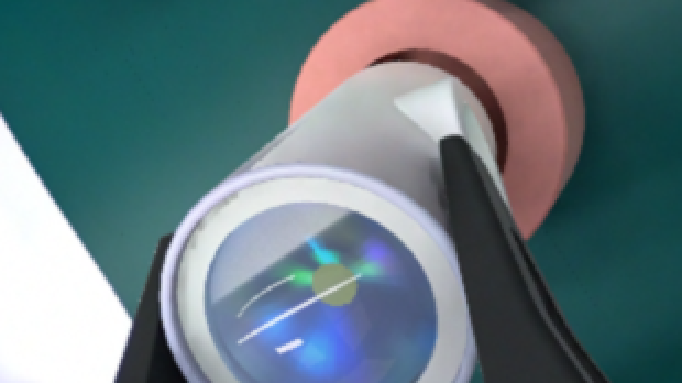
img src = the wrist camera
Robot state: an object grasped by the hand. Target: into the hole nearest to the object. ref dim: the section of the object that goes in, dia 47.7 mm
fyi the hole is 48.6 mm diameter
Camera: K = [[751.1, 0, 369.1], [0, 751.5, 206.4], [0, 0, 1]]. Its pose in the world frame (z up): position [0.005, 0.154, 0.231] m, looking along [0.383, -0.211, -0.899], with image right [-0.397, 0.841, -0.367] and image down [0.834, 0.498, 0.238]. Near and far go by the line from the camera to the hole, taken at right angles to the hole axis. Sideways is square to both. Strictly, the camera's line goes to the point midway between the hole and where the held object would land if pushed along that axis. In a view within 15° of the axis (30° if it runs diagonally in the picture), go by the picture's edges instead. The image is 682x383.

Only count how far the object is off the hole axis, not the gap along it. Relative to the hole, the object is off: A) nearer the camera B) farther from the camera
B

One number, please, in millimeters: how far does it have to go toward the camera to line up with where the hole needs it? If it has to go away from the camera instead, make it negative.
+2.6 mm

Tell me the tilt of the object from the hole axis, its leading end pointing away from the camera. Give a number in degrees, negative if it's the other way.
7.6

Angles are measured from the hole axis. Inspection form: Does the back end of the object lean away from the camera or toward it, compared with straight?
The back end leans 7.6° toward the camera.

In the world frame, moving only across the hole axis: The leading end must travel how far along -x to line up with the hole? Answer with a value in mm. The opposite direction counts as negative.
2.6

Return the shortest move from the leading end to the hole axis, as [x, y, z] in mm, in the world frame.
[-2.6, 0.8, 0.0]

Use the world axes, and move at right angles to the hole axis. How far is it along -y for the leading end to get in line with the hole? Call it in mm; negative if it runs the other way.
-0.8

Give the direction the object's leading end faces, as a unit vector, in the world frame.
[0.01, -0.21, -0.98]

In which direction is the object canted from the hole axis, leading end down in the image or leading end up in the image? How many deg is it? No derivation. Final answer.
up, 9.4°

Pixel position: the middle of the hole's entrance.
(417, 141)

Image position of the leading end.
(404, 152)

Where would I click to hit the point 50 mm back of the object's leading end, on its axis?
(370, 216)

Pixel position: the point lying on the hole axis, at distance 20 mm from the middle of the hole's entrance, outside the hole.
(392, 154)

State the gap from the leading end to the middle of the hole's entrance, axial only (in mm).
5.9 mm

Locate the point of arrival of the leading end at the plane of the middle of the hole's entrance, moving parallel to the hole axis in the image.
(411, 148)

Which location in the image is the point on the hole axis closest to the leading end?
(410, 145)
